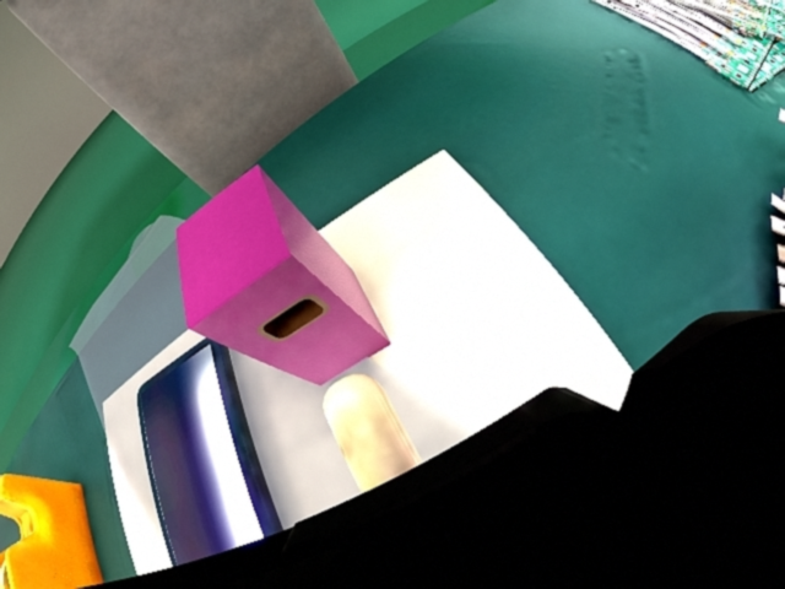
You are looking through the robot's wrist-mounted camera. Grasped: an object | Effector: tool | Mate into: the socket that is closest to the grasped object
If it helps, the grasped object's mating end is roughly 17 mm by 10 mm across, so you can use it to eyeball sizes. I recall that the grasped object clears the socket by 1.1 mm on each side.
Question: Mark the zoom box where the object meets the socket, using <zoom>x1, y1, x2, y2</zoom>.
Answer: <zoom>160, 240, 450, 530</zoom>
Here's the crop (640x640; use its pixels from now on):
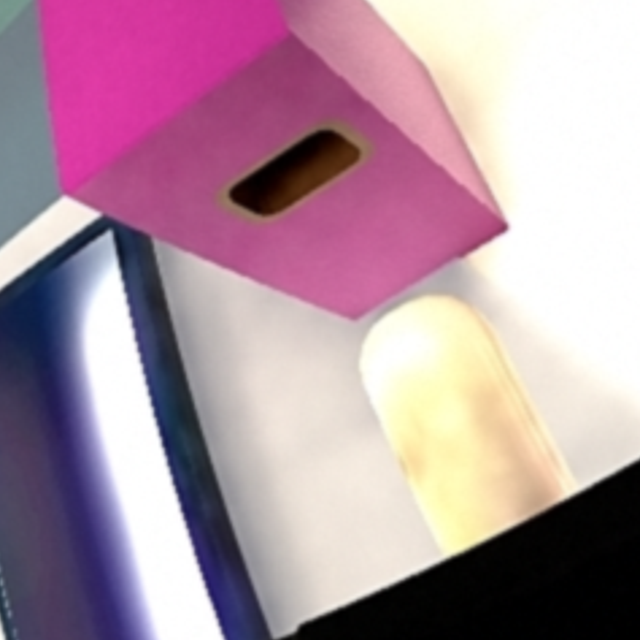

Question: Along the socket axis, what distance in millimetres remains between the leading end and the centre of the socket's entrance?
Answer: 28.0 mm

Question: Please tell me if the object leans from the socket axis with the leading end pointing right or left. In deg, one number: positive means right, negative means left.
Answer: -1

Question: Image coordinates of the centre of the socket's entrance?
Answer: (295, 174)

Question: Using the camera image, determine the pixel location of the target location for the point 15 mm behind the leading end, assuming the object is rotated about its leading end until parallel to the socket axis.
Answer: (457, 416)

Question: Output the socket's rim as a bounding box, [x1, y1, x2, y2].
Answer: [220, 123, 368, 220]

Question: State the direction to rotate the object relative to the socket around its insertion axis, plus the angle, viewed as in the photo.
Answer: counterclockwise, 5°

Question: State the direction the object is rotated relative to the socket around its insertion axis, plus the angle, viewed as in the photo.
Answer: clockwise, 5°

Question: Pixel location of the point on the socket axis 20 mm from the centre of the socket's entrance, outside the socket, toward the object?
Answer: (340, 292)

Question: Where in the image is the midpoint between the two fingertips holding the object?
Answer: (545, 578)

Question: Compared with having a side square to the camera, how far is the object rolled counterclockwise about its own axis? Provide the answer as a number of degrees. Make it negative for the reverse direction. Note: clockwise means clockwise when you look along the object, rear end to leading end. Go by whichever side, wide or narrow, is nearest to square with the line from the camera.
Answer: +13

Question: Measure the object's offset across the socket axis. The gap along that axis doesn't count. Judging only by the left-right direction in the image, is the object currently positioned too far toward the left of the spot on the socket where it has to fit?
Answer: No

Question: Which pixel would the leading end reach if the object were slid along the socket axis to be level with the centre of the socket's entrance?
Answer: (336, 141)

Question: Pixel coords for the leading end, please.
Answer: (409, 311)

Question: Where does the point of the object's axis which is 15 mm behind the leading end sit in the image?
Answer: (458, 415)

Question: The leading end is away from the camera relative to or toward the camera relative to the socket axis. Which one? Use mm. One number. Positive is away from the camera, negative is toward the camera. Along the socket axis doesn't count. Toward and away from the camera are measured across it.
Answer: -4.2

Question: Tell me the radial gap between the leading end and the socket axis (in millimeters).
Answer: 8.5
